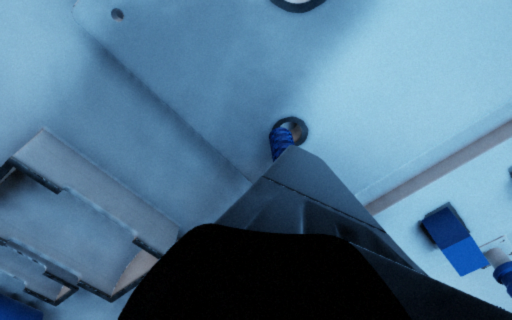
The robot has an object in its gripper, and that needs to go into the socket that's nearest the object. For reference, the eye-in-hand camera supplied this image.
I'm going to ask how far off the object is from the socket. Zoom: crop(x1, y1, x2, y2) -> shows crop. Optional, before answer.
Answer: crop(220, 90, 320, 190)
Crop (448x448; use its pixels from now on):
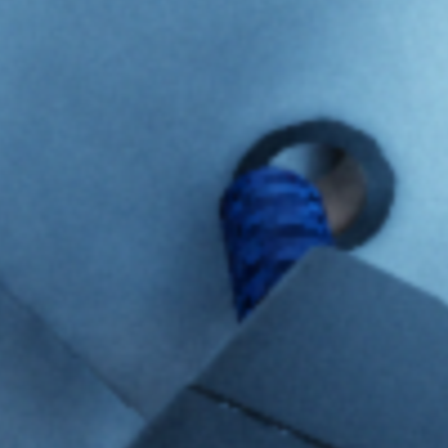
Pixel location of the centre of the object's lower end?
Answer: [270, 207]
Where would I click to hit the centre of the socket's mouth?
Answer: [311, 194]
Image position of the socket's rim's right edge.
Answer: [367, 180]
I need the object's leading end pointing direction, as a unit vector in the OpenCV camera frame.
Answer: [-0.07, -0.65, 0.75]
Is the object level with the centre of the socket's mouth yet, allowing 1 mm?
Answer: Yes
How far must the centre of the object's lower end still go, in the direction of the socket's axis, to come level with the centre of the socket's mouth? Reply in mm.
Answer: 0.8 mm
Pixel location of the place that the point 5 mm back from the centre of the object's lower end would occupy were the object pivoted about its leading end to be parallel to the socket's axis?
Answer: [277, 240]
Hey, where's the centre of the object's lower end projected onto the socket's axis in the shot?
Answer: [312, 199]
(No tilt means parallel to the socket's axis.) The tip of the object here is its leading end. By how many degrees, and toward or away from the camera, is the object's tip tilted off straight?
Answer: 9 degrees, toward the camera.
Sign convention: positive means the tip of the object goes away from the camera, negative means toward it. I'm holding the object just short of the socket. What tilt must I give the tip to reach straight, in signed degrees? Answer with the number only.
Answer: 9
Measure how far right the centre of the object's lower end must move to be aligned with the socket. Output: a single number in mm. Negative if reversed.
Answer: 3.3
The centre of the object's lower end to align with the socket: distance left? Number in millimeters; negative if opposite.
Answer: -3.3
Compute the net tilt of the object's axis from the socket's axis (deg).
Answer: 9°
